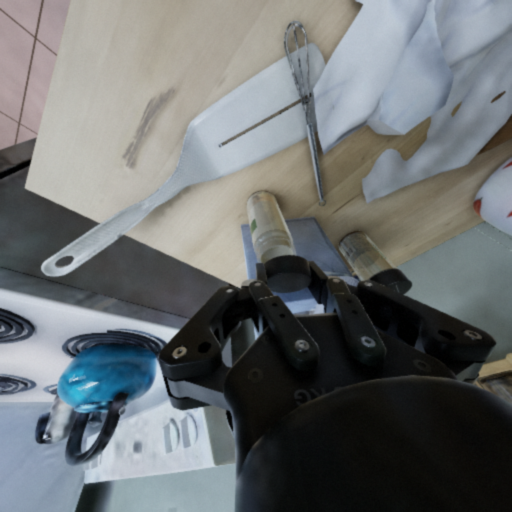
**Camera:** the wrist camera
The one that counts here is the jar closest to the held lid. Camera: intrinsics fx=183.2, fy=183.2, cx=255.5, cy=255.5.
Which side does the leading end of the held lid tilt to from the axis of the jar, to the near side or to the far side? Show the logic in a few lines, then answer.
Leading end at (285, 267)
10 mm back along its center line: (286, 277)
If it were straight, that would be at (288, 276)
The difference has a component of 1.1 px to the far side
At about 0.7 px/mm, that's 1.1 / 0.7 = 1.6 mm
Its back end leans asin(1.6 / 10) = 9° that way, so its leading end points to the near side
Final answer: Near side
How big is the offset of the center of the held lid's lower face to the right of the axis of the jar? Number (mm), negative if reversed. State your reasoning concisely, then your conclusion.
Leading end at (285, 267), jar at (277, 259)
Gap along the axis ≈ 11.6 mm
Pushed straight on, it lands at (282, 258)
Its miss has a component of 4.8 px right
Scale that way ≈ 1.07 px/mm
Offset = 4.8 / 1.07 = 4.5 mm
Final answer: 4.5
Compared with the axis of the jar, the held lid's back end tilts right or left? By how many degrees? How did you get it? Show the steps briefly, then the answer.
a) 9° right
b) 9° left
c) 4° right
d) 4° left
Leading end at (285, 267)
10 mm back along its center line: (286, 277)
If it were straight, that would be at (288, 276)
The difference has a component of 1.9 px left
At about 1.17 px/mm, that's 1.9 / 1.17 = 1.6 mm
Its back end leans asin(1.6 / 10) = 9° that way, so its leading end points right
Final answer: b
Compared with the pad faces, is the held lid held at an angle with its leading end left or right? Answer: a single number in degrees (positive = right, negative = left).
2
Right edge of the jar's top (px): (296, 253)
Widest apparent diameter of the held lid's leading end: 47 px
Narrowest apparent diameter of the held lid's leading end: 23 px
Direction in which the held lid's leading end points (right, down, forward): [-0.02, -0.83, 0.56]
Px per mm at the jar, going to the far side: 0.7
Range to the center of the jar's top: 17.3 cm
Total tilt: 13°
